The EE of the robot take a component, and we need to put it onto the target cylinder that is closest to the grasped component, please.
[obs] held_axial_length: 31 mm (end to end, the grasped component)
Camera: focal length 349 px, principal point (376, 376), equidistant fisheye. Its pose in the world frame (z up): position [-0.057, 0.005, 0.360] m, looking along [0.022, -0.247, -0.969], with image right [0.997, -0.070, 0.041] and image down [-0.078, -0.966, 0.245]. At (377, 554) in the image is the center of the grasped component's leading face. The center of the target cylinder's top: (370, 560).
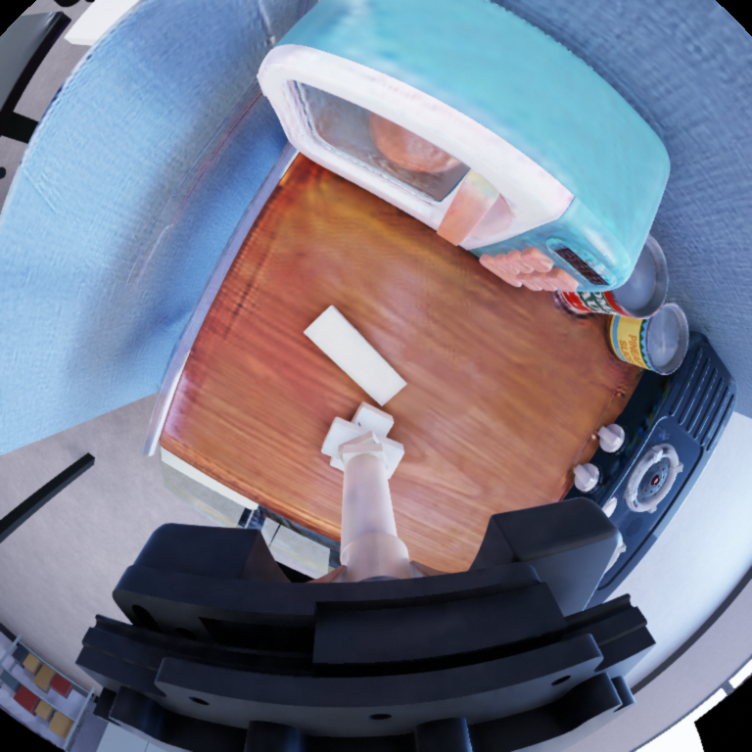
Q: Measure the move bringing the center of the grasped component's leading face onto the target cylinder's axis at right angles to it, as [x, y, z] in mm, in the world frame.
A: [-3.7, -5.5, 0.0]
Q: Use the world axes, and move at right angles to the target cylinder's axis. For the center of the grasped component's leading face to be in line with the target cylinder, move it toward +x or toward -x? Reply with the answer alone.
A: -x
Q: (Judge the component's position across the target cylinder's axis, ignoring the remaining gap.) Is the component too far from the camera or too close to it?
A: Too close to the camera, by 6 mm.
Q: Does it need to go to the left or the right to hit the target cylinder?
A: left
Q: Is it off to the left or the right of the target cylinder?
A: right
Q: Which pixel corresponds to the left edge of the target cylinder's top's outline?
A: (340, 561)
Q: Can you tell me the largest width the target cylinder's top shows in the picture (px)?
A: 60 px
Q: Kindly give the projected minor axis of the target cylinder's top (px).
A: 41 px
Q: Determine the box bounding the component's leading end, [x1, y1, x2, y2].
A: [347, 531, 407, 575]
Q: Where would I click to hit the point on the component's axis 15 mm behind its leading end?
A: (378, 575)
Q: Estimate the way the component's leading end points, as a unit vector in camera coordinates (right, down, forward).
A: [-0.03, -0.18, 0.98]
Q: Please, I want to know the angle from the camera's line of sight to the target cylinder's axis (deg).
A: 45 degrees
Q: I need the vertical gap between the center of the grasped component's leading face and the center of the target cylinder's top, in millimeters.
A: 2 mm
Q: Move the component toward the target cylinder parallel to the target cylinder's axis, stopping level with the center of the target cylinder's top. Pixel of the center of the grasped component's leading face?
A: (377, 552)
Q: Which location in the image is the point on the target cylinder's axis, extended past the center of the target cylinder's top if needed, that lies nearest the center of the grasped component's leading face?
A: (370, 563)
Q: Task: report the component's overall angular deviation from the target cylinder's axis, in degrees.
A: 4 degrees
